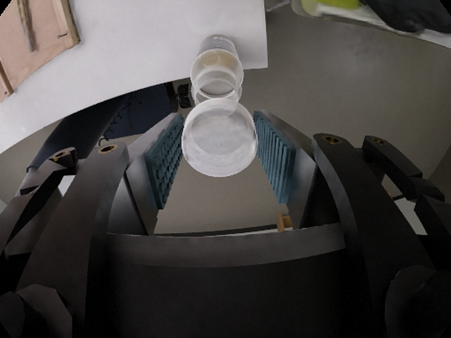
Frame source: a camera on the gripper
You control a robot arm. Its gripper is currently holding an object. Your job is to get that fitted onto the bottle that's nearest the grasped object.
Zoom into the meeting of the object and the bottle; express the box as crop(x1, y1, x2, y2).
crop(140, 50, 290, 200)
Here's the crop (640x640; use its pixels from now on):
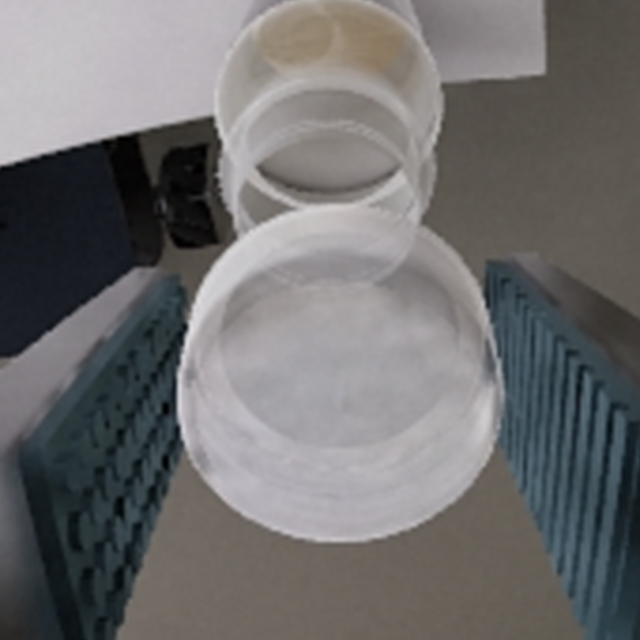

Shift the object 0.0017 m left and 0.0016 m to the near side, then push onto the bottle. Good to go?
Not yet. Swing the object's tail end 12° to the far side, pivoting on its leading end. Then make that move, and slide it straight on.

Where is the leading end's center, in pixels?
(339, 346)

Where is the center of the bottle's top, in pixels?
(326, 213)

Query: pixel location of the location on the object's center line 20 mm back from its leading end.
(339, 417)

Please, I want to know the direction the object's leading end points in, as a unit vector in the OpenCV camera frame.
[-0.03, -0.59, 0.80]

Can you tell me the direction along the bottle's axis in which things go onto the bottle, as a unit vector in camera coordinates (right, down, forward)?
[-0.04, -0.75, 0.66]

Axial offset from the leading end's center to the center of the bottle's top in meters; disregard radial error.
0.0379 m

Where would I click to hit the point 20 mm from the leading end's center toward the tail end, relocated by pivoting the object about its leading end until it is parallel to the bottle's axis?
(342, 444)

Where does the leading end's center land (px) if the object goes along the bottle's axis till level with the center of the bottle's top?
(336, 220)
